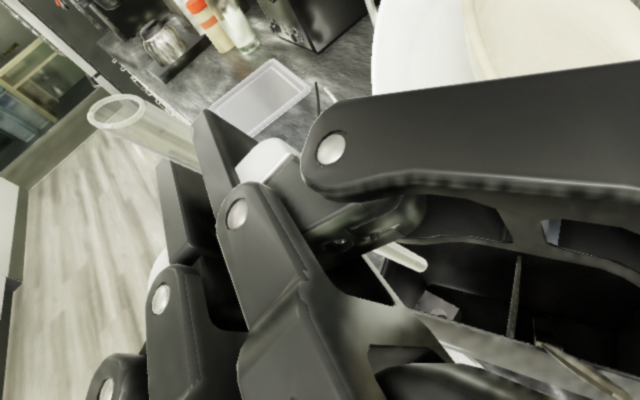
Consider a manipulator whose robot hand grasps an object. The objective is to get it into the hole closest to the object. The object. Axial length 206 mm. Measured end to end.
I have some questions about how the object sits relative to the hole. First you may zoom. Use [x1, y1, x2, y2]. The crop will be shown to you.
[370, 220, 520, 370]
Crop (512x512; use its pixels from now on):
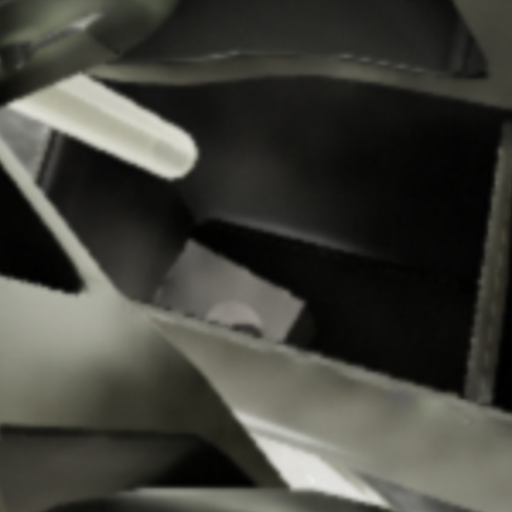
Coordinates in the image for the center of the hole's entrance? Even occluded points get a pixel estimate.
(232, 328)
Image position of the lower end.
(171, 153)
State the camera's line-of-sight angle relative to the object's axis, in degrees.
20.0
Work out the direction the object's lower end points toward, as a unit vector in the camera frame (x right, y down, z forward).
[0.57, 0.32, 0.76]
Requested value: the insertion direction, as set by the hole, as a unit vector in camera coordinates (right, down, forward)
[0.43, 0.54, 0.72]
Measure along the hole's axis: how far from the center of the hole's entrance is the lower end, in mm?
Can't tell exactly from this far: roughly 77 to 110 mm. A closer look would help.
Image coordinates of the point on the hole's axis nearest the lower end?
(157, 199)
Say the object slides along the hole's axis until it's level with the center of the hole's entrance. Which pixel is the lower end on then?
(242, 291)
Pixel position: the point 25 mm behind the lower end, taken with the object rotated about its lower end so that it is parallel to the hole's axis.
(144, 101)
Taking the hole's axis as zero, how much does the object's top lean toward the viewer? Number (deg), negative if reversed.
+8.4
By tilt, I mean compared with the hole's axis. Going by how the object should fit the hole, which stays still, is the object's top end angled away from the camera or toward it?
The top end is angled 8.4 degrees toward the camera.
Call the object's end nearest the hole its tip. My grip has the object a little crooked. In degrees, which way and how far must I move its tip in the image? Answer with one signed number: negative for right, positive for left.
12.4°
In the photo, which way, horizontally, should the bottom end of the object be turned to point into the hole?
Left
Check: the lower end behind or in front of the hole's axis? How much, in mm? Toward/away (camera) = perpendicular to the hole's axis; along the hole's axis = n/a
7 mm behind
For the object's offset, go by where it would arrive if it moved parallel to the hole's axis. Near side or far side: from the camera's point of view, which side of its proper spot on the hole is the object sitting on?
Far side
